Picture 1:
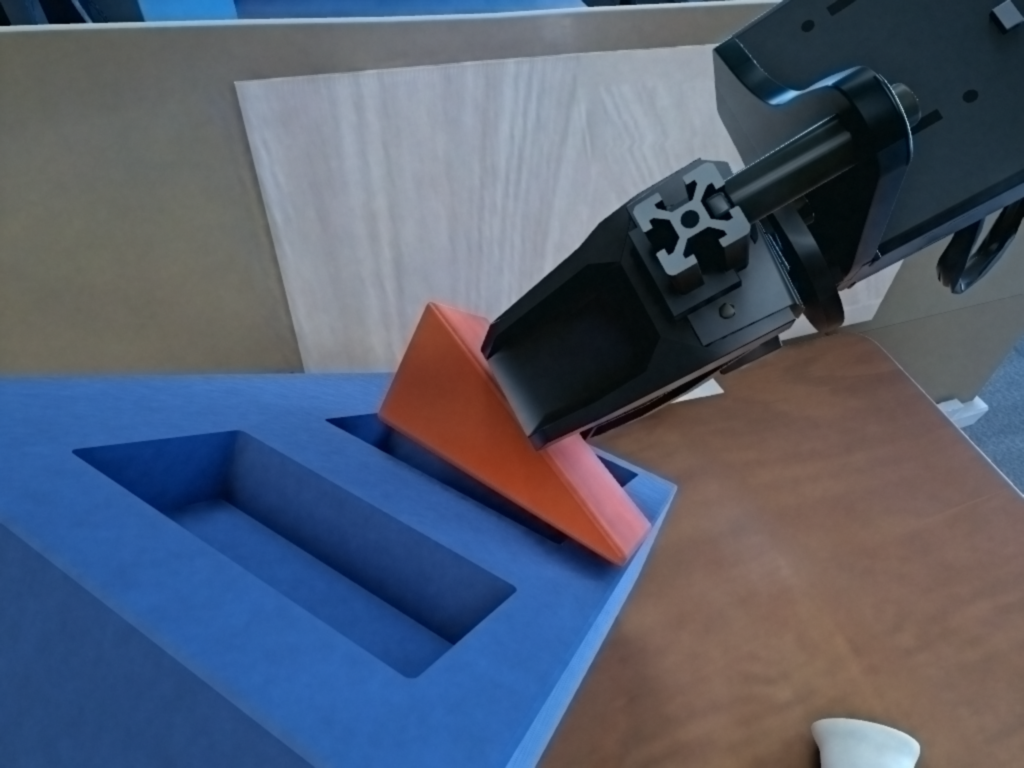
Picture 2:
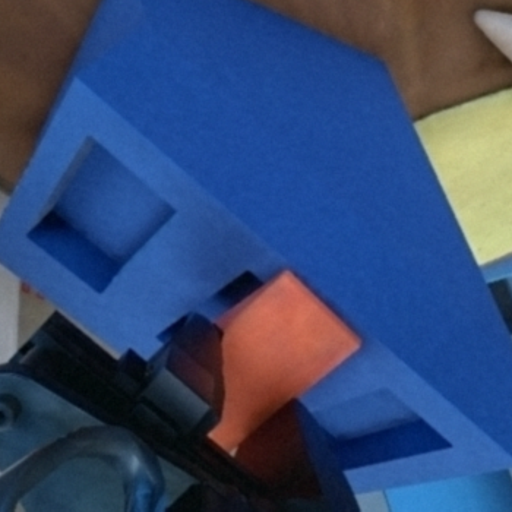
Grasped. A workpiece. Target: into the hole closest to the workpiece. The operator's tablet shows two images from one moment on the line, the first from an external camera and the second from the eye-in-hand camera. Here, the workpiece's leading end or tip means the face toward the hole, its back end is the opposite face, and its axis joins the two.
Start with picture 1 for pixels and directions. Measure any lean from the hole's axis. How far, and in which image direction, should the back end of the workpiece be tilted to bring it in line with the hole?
4.7° to the left

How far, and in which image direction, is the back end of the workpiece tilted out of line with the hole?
4.7° to the right

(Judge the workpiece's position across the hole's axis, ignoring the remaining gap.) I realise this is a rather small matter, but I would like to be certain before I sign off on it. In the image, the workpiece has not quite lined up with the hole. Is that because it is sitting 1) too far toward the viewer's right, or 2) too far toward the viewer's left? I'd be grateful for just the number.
1

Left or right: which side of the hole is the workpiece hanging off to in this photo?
right

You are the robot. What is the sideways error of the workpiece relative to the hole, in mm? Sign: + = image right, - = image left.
+11 mm

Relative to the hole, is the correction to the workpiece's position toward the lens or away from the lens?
Away from the lens

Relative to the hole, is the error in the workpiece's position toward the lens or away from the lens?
Toward the lens

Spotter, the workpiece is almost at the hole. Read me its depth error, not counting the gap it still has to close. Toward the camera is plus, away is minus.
+8 mm
